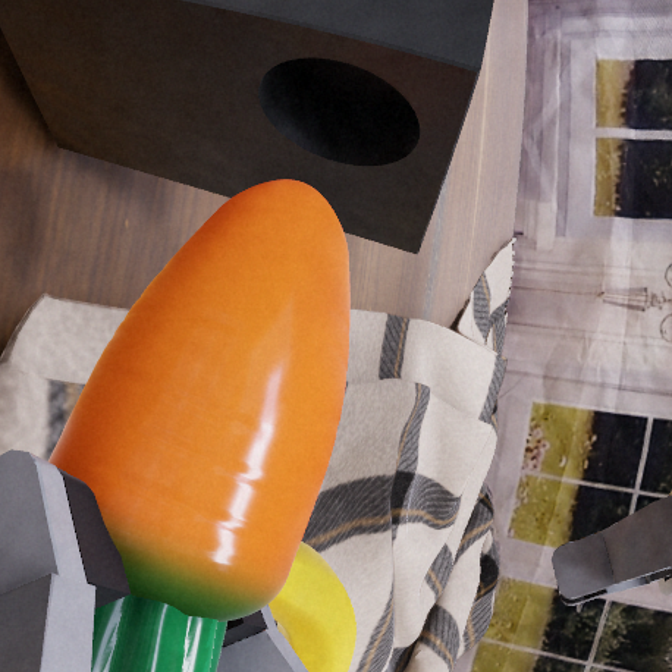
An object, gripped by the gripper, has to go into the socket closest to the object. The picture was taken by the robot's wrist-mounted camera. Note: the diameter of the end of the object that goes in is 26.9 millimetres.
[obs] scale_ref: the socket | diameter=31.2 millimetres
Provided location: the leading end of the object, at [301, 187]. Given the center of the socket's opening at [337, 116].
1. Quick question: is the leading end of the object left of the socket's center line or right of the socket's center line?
Left
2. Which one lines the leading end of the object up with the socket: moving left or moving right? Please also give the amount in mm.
Right, 2 mm
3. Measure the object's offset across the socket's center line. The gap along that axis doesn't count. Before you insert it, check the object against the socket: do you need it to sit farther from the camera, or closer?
Closer
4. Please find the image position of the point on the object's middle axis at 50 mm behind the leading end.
[193, 456]
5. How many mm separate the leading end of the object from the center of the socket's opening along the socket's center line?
16 mm
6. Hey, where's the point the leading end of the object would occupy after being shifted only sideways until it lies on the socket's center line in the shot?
[312, 185]
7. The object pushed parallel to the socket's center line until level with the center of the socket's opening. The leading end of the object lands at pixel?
[327, 118]
